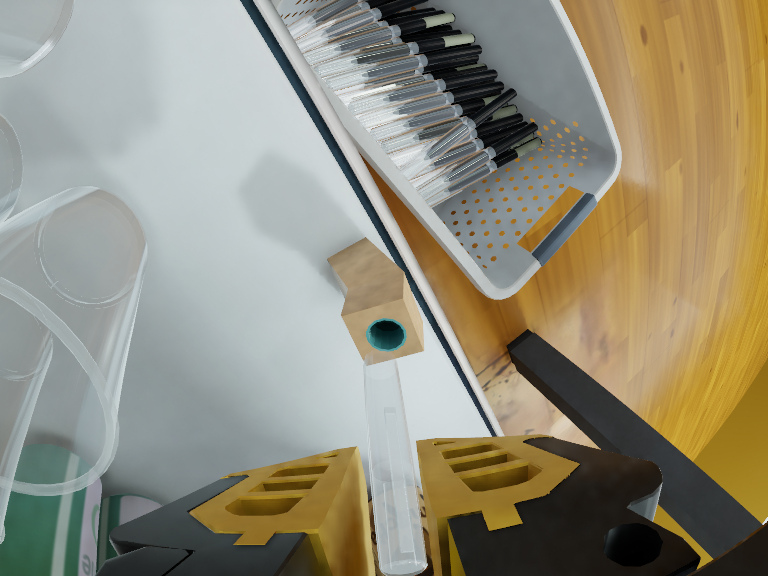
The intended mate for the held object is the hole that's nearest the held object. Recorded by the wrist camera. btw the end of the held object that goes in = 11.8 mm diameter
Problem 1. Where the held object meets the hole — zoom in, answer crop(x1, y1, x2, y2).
crop(290, 280, 460, 450)
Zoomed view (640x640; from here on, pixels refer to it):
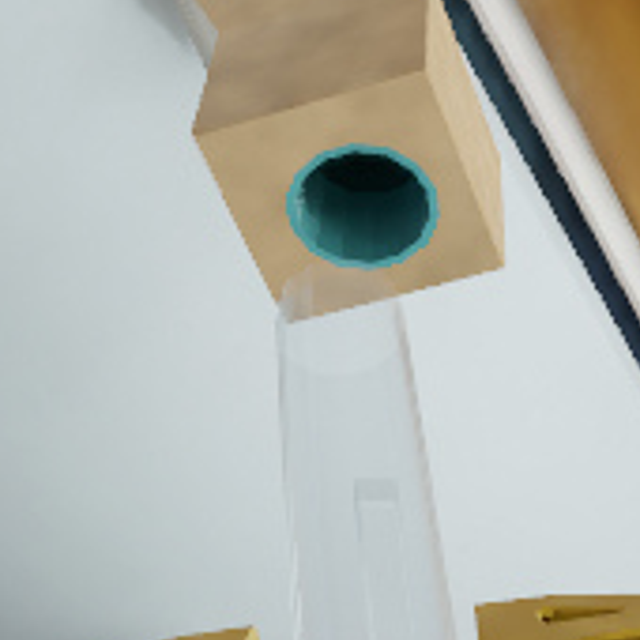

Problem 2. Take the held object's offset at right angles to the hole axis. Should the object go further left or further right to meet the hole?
right

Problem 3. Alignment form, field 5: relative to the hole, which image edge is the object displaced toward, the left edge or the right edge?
Left edge

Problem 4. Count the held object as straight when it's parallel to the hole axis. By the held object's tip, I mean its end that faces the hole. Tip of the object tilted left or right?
Left

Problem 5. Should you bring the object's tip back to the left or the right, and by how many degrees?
The right, 8°

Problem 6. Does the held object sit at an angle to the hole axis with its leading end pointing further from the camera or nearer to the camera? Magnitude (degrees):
Nearer, 1°

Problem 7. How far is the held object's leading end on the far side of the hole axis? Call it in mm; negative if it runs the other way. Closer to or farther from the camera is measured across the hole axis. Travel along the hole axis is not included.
+4.1
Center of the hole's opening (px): (362, 208)
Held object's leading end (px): (338, 305)
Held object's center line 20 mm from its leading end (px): (355, 463)
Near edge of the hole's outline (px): (368, 151)
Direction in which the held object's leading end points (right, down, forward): [-0.08, -0.48, 0.87]
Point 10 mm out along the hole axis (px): (357, 272)
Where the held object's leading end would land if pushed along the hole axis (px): (344, 242)
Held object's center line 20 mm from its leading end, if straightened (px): (322, 460)
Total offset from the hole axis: 4.3 mm
